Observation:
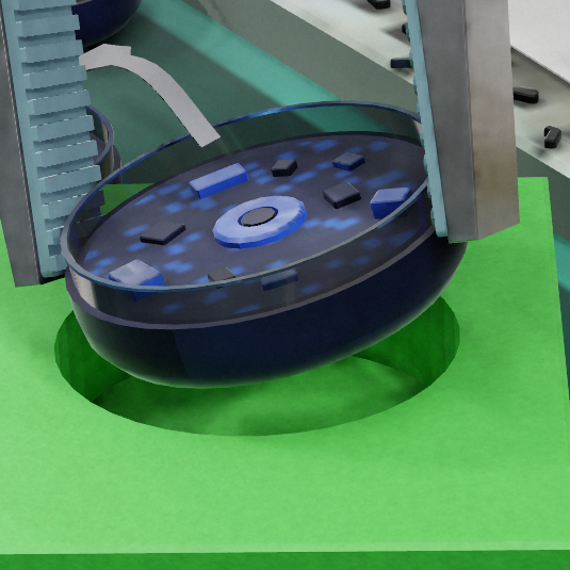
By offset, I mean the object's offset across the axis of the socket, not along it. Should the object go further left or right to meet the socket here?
left
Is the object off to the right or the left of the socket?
It's off to the right.
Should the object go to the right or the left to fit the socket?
It should go to the left.
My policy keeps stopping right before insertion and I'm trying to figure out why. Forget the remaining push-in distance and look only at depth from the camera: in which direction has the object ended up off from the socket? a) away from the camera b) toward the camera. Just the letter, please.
b
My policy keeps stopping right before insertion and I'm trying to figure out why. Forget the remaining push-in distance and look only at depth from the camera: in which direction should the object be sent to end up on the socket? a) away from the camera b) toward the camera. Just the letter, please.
a
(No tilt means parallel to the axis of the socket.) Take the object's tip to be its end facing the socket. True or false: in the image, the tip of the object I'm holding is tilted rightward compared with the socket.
True
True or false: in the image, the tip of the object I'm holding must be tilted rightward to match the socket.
False
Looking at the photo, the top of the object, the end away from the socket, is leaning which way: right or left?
left
